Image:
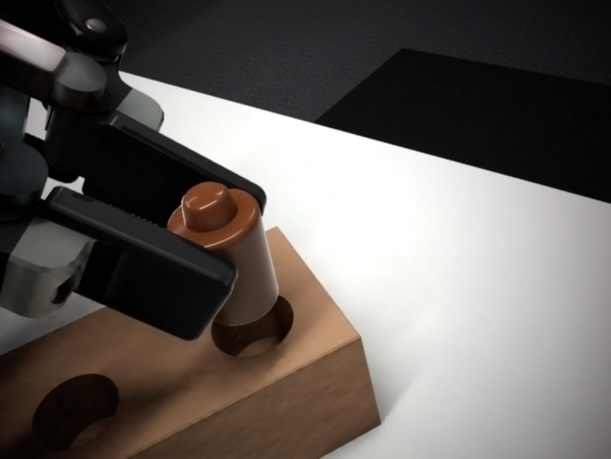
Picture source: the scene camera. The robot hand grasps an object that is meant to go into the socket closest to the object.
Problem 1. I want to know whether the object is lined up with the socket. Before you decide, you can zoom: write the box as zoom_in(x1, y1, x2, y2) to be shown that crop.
zoom_in(120, 129, 450, 459)
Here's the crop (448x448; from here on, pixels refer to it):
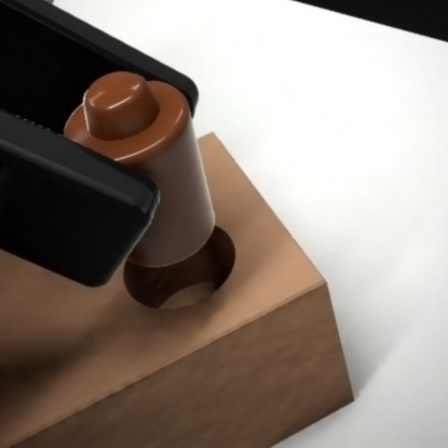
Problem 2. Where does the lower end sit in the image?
x=165, y=230
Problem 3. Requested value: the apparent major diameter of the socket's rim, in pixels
116 px
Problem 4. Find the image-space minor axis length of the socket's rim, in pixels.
83 px
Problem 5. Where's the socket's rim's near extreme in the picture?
x=194, y=303
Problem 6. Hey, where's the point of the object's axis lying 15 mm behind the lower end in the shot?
x=141, y=163
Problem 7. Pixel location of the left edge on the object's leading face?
x=117, y=248
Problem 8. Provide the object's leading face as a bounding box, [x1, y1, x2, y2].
[116, 194, 215, 268]
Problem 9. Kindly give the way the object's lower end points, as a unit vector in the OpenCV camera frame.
[0.20, 0.76, 0.62]
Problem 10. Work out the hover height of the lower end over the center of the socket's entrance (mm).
15.8 mm
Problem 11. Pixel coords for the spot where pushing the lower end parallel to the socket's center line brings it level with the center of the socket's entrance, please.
x=189, y=290
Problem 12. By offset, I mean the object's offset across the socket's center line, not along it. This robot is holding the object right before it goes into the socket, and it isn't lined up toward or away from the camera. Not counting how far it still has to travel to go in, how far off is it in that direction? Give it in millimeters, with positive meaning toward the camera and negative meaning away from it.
+7.3 mm
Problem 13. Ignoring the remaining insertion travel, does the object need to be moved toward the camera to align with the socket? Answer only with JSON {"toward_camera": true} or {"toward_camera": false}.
{"toward_camera": false}
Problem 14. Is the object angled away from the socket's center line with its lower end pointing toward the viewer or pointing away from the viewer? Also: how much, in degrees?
toward, 1 deg
